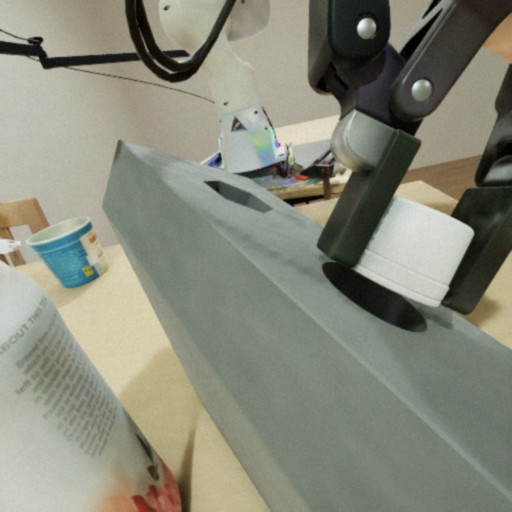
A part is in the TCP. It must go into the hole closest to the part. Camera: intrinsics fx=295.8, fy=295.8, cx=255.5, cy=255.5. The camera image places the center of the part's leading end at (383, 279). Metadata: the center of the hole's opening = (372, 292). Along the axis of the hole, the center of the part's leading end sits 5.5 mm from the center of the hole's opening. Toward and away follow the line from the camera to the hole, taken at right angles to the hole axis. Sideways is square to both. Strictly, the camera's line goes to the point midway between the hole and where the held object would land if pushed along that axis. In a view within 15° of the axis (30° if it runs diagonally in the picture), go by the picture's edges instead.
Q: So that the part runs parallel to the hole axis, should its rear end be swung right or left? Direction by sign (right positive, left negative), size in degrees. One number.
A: 5
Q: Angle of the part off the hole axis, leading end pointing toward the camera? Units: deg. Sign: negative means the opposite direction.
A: 7
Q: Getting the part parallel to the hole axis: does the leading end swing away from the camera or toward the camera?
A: Away
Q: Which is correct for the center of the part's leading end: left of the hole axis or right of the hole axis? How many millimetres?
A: Right, 0.5 mm
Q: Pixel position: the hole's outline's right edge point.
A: (427, 327)
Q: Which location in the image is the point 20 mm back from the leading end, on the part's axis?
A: (416, 221)
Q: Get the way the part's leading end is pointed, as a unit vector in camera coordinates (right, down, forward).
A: [-0.40, 0.89, 0.22]
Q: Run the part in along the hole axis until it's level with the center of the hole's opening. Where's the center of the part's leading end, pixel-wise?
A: (374, 293)
